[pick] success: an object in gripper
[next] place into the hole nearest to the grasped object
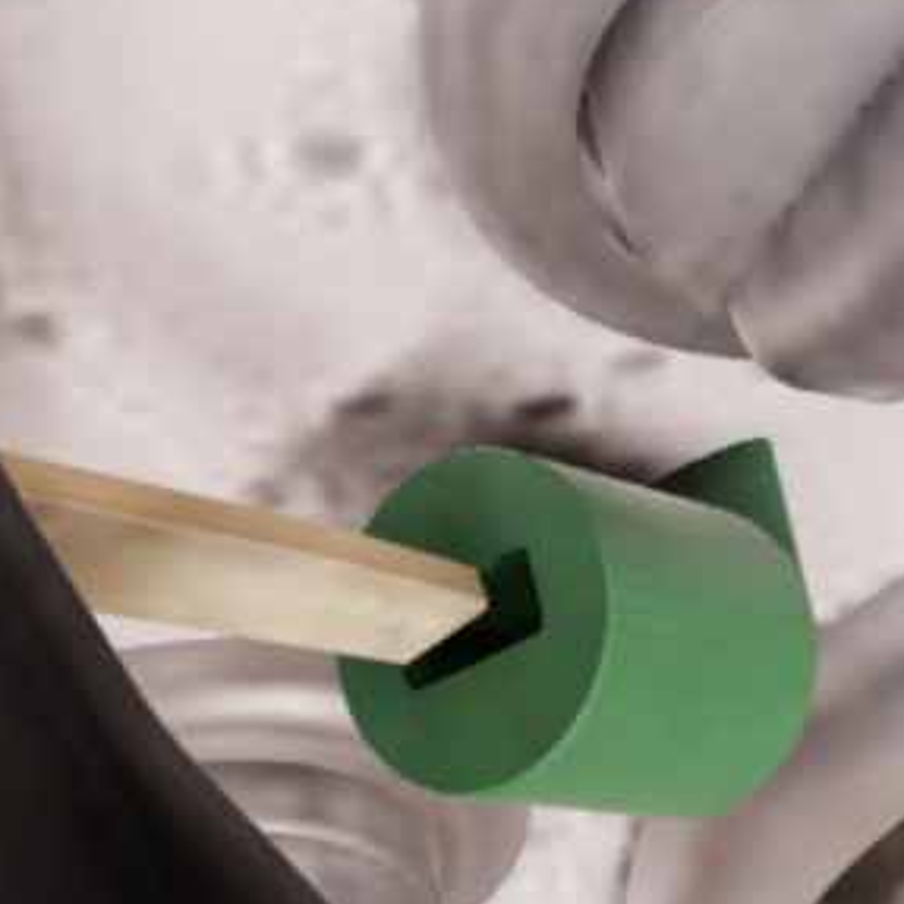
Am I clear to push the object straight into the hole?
No. Twist the object 8° clockwise, as seen from its back end. Then slide it straight in.
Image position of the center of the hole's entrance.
[465, 620]
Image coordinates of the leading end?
[438, 617]
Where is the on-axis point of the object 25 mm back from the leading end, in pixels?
[148, 558]
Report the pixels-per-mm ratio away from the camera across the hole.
12.6
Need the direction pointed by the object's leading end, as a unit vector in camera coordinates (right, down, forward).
[0.62, 0.16, 0.77]
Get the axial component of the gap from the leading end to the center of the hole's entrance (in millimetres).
3 mm
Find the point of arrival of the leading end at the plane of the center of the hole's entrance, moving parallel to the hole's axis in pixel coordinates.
[467, 623]
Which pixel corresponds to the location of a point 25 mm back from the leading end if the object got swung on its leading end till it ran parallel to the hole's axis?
[146, 561]
